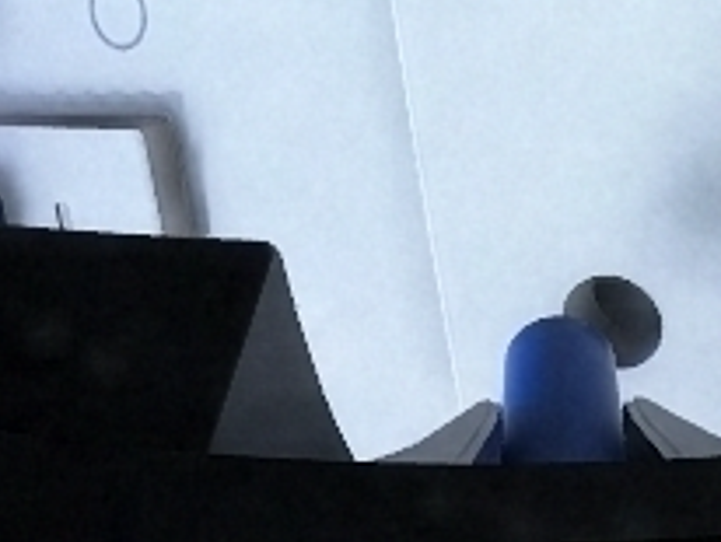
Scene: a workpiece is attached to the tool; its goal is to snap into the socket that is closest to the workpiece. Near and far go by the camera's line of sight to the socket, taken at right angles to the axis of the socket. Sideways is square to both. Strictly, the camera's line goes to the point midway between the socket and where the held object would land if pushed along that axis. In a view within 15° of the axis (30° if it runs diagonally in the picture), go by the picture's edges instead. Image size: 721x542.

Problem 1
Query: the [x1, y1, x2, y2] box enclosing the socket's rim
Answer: [563, 275, 662, 368]

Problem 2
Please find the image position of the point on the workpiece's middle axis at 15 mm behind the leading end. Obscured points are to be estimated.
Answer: (561, 408)

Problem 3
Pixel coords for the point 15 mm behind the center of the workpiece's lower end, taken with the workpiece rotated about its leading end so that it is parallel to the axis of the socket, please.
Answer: (517, 409)

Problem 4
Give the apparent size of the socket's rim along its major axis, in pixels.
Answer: 103 px

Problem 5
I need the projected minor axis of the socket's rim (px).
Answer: 88 px

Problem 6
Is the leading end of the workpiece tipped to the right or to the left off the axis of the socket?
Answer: left

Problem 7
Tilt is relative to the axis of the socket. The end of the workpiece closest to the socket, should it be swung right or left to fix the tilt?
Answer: It should be swung right.

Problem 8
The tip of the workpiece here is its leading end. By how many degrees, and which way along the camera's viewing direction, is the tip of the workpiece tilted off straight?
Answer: 16° away from the camera

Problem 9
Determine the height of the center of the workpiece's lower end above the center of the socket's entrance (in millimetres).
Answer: 22 mm

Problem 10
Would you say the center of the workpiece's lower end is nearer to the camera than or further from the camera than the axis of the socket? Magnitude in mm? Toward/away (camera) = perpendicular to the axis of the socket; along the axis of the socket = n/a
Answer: nearer, 3 mm

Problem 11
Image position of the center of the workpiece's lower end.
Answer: (559, 363)

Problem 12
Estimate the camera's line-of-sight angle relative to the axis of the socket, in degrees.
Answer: 32°

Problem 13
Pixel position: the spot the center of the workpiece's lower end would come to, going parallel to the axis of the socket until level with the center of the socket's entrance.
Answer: (611, 304)
